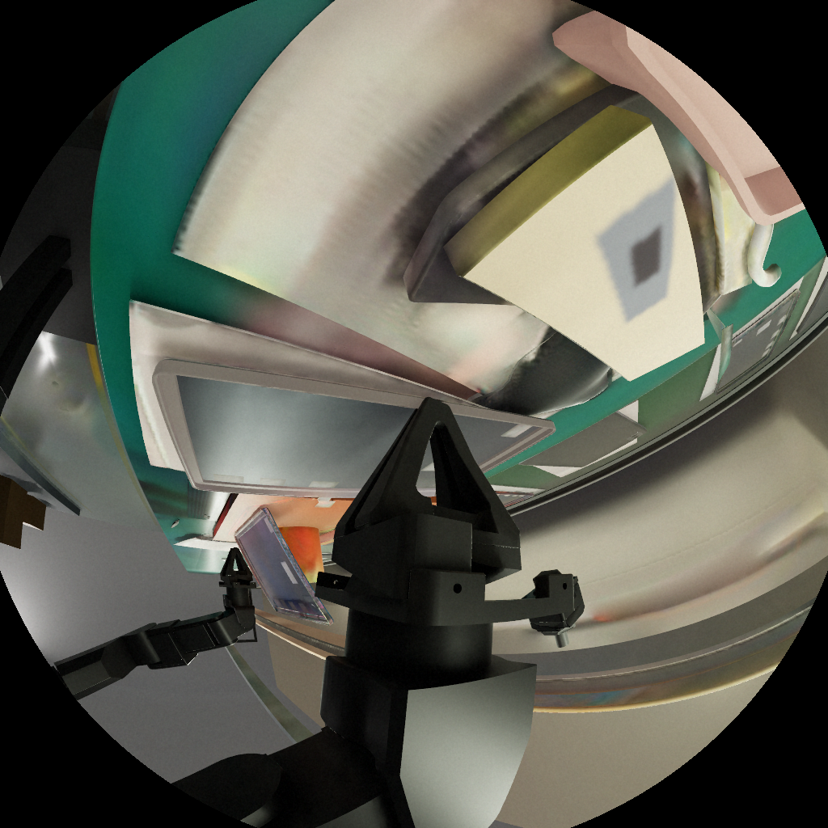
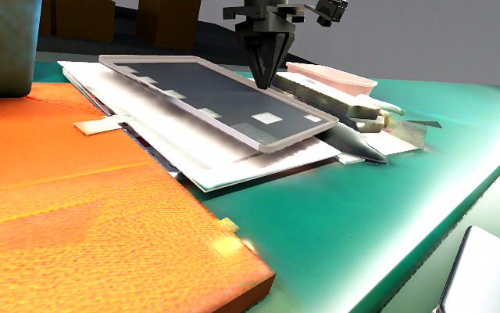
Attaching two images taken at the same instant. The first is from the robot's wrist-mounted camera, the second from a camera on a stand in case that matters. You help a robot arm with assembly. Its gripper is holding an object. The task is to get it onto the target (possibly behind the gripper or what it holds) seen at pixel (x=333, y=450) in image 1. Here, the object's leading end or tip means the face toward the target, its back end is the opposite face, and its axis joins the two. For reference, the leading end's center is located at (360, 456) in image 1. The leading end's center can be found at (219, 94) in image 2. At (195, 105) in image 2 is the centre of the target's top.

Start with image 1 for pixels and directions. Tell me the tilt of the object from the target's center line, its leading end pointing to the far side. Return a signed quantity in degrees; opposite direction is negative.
-1
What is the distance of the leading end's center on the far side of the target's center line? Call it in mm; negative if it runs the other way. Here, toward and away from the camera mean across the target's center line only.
-21.0
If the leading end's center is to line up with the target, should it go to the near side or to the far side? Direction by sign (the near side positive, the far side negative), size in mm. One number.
-21.0
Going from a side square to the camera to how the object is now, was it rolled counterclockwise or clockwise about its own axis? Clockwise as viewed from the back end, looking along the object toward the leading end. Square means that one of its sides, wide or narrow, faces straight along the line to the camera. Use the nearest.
clockwise
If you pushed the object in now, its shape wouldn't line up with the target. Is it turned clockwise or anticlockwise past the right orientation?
It's turned anticlockwise past it.
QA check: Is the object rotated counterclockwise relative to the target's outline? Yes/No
Yes
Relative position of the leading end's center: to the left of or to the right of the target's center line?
right
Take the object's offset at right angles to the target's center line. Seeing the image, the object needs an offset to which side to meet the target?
The left
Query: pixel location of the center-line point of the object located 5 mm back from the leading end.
(361, 462)
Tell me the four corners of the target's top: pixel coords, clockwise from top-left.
(124, 299), (538, 425), (408, 494), (150, 465)
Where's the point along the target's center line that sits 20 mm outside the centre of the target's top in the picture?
(334, 473)
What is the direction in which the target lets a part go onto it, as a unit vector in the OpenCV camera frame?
[-0.17, -0.86, 0.48]
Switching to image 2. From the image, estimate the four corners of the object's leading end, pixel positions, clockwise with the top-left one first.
(96, 61), (195, 61), (338, 125), (265, 157)
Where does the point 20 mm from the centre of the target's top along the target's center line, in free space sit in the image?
(198, 88)
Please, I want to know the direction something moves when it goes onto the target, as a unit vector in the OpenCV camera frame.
[-0.25, 0.87, 0.43]
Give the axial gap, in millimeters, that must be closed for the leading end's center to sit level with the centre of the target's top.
15.6 mm
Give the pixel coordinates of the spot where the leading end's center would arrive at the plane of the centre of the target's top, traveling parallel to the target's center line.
(217, 106)
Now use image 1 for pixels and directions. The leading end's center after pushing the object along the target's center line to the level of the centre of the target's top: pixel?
(358, 437)
